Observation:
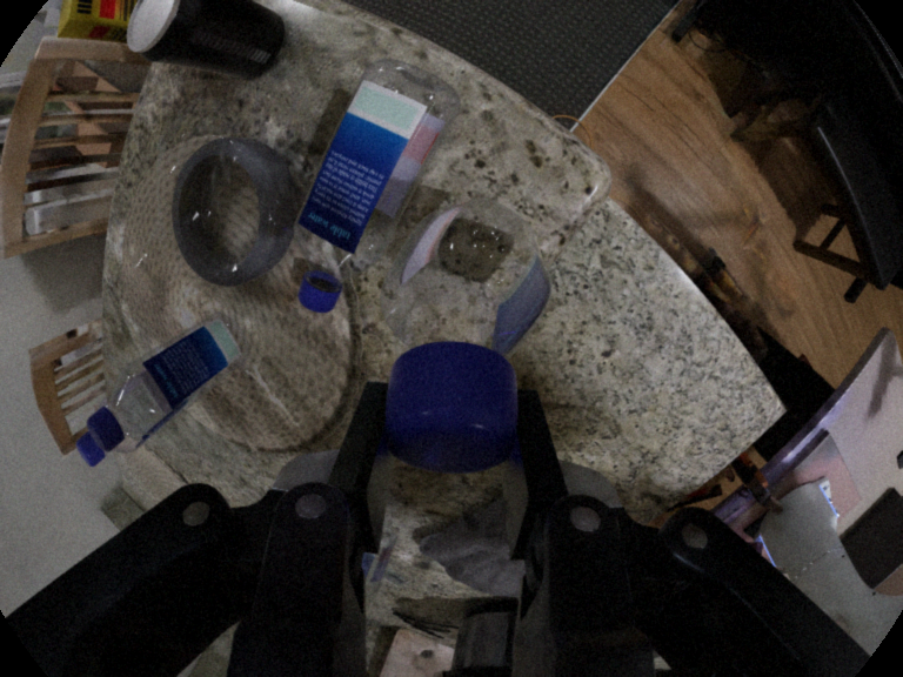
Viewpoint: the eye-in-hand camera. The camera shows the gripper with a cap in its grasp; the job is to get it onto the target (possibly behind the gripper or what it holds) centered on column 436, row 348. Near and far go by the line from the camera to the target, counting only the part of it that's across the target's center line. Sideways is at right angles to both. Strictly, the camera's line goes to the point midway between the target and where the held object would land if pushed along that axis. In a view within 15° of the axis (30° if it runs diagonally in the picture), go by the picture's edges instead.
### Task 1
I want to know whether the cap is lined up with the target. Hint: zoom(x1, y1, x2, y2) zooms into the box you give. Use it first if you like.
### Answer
zoom(360, 250, 580, 470)
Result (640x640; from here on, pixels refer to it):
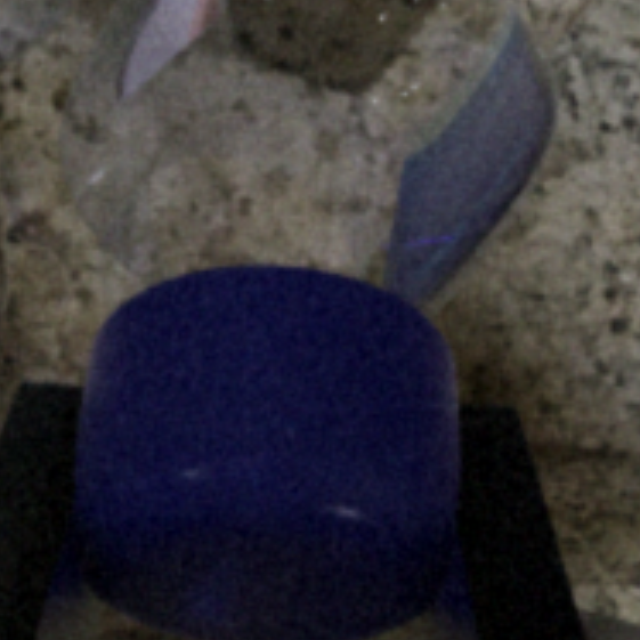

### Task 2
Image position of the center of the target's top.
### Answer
(224, 285)

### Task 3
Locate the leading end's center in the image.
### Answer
(272, 381)

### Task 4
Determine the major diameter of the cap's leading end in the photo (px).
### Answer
365 px

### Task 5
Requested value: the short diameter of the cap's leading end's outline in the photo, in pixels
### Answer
209 px

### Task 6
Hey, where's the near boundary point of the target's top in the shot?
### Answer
(270, 167)

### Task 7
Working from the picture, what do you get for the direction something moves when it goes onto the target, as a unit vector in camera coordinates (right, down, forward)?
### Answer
[0.18, -0.41, 0.90]

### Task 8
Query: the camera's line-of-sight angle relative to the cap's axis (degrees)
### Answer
56 deg

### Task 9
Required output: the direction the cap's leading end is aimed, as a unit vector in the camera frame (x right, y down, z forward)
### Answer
[0.05, -0.75, 0.66]

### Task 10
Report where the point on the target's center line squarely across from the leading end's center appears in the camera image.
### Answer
(196, 343)

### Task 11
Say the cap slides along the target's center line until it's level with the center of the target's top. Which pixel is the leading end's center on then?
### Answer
(292, 319)

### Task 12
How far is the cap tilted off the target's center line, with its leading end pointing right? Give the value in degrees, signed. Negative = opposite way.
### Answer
-14

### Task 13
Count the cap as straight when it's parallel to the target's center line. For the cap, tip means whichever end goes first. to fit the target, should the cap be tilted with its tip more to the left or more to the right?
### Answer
right

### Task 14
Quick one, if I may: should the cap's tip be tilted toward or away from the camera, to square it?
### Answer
Away

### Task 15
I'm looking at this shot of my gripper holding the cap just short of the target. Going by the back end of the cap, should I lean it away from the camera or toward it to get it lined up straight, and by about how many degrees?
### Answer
Toward the camera, 21°

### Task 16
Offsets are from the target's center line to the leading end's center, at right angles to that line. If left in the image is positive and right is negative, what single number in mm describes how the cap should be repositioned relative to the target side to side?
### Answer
+7.2 mm
